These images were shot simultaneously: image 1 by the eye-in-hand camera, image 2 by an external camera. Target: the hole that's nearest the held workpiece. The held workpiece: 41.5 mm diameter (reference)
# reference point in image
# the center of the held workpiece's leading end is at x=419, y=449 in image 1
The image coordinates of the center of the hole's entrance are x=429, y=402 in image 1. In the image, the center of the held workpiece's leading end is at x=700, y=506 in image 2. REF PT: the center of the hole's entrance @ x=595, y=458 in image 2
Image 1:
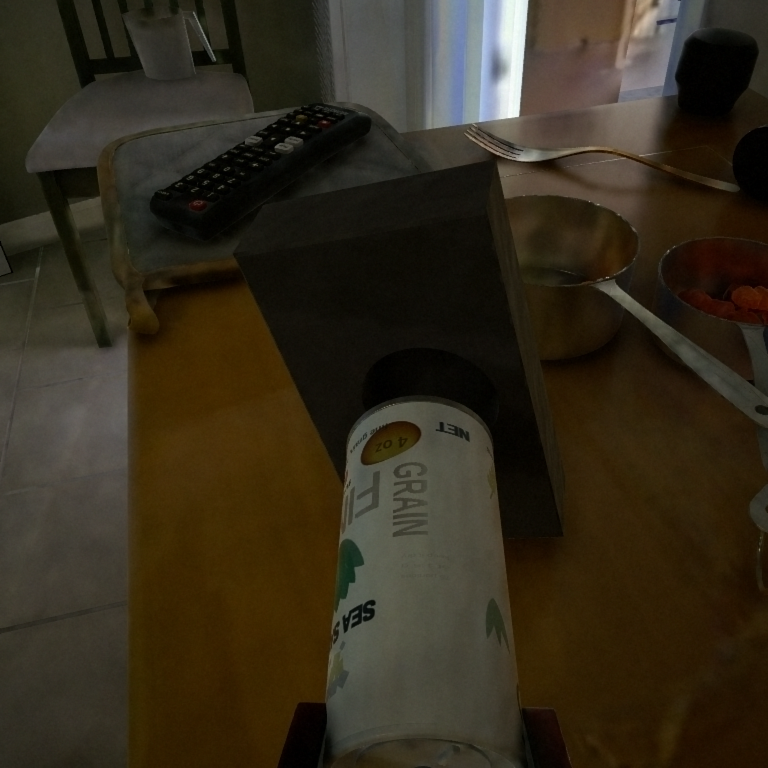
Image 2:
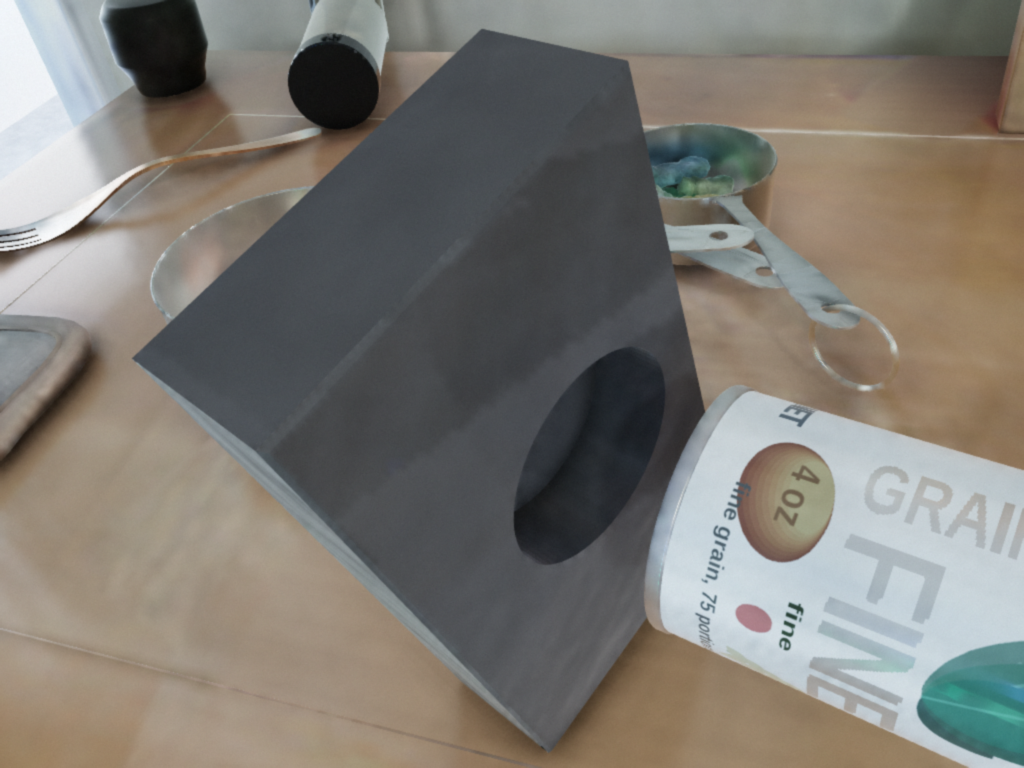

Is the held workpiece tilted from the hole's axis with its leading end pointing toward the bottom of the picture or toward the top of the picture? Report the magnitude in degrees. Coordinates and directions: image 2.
down, 8 degrees
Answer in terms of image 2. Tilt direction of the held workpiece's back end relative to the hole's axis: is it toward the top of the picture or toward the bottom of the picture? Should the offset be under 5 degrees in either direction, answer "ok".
up
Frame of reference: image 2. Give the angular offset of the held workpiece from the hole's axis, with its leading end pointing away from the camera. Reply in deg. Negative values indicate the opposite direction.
-5
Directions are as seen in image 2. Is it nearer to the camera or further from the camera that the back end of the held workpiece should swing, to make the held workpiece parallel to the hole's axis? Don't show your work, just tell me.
nearer
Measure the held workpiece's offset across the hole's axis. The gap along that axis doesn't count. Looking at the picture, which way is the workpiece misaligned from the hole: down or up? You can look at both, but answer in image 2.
Up
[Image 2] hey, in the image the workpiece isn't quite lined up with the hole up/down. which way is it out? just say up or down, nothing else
up
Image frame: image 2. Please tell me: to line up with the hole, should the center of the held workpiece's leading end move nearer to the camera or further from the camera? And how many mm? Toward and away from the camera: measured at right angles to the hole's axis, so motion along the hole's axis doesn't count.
further, 1.1 mm
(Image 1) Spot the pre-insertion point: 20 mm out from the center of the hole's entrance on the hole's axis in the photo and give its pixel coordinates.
x=418, y=449
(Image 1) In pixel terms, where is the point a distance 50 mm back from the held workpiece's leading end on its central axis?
x=421, y=601
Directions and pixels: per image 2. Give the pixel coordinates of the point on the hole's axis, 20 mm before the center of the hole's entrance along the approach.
x=690, y=510
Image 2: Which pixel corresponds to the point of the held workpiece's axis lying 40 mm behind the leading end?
x=966, y=604
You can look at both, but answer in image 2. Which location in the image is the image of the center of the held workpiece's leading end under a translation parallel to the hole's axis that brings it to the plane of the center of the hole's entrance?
x=596, y=449
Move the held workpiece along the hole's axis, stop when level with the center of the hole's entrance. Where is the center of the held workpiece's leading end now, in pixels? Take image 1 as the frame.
x=430, y=398
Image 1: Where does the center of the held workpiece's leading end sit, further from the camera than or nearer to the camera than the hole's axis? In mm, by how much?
nearer, 1.8 mm
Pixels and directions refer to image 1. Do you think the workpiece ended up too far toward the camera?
Yes
